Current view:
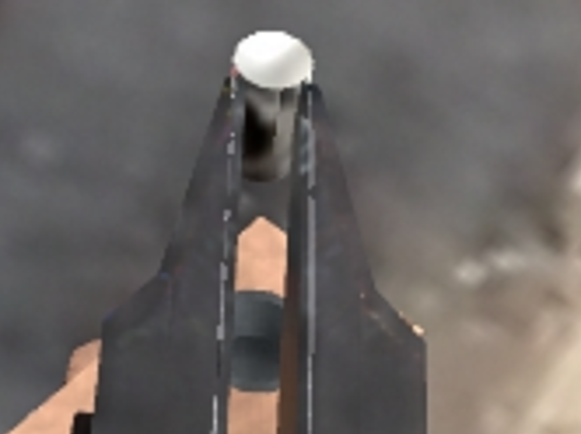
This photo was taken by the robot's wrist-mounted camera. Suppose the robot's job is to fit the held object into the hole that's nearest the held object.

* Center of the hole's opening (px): (256, 339)
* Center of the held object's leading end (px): (261, 154)
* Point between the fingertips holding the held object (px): (270, 75)
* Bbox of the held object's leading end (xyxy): [226, 127, 295, 182]
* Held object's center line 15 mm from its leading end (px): (271, 75)
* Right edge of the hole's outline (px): (306, 345)
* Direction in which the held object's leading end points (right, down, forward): [-0.05, 0.63, 0.78]
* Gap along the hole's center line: 33.1 mm
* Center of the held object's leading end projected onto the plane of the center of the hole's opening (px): (244, 300)
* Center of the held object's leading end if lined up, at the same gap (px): (275, 197)
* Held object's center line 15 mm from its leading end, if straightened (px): (270, 69)
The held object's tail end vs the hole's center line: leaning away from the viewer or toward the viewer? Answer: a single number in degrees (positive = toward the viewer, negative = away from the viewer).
4
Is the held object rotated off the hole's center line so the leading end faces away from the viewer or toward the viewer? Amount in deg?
Away, 4 degrees
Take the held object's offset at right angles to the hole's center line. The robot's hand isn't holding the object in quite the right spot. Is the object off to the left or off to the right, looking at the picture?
It's off to the left.
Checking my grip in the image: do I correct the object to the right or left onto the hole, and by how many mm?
Right, 2.5 mm
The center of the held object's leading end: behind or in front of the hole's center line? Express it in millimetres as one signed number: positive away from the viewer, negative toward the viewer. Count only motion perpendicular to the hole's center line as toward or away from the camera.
6.9
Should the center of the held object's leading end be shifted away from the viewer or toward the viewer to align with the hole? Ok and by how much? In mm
Toward, 6.9 mm
